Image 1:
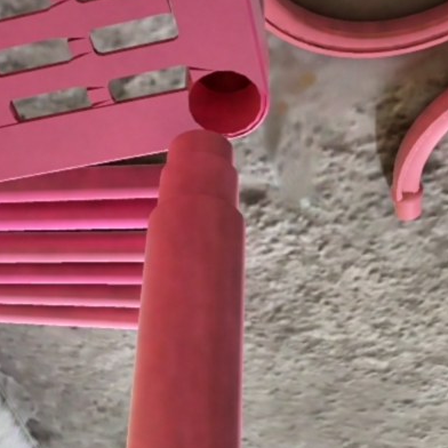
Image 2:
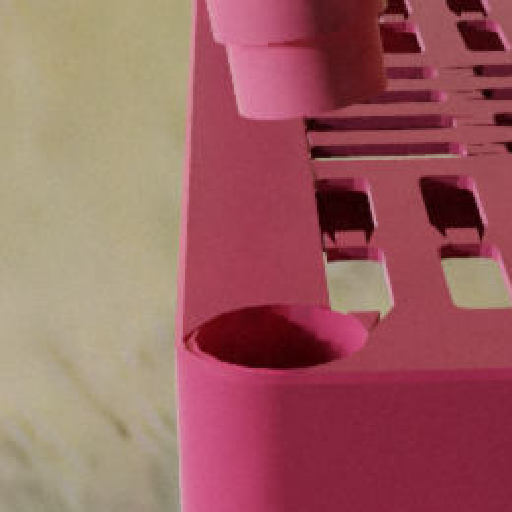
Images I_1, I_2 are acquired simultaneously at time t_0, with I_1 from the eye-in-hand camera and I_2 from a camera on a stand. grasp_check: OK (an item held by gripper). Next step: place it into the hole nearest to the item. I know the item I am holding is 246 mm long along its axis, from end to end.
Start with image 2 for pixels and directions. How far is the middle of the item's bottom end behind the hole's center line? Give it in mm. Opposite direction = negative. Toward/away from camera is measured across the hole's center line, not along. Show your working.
Image 2: leading end at (313, 97), hole at (281, 337)
Image 1: leading end at (201, 154), hole at (224, 103)
Let g be the gap along the axis, d the offset away from image 2's camera, and s the offset to the right in image 2
s ≈ 4.1 mm
In image 2 it looks 28.3 mm out along the axis: 0.93 g + 0.37 d = 28.3
In image 1 it looks -5.8 mm across the axis (right is positive): -0.98 d - 0.22 s = -5.8
Solving: g = 28.4 mm, d = 5.0 mm
So: 5.0
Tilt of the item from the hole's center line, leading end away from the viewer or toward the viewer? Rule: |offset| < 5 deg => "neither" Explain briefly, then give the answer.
Leading end at (313, 97)
10 mm back along its center line: (298, 13)
If it were straight, that would be at (312, 12)
The difference has a component of 0.8 px away from the viewer
At about 1.99 px/mm, that's 0.8 / 1.99 = 0.4 mm
Its back end leans asin(0.4 / 10) = 2° that way, so its leading end points toward the viewer
So: neither
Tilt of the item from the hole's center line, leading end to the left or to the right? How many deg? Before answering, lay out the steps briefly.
Leading end at (313, 97)
10 mm back along its center line: (298, 13)
If it were straight, that would be at (312, 12)
The difference has a component of 14.2 px to the left
At about 8.57 px/mm, that's 14.2 / 8.57 = 1.7 mm
Its back end leans asin(1.7 / 10) = 10° that way, so its leading end points to the right
So: 10 deg right
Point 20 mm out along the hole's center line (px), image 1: (223, 144)
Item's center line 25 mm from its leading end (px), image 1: (196, 227)
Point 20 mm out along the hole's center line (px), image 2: (279, 179)
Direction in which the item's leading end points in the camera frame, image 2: [0.19, 0.89, 0.42]
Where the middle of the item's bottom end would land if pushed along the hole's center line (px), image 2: (314, 321)
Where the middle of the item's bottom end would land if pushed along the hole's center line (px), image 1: (205, 93)
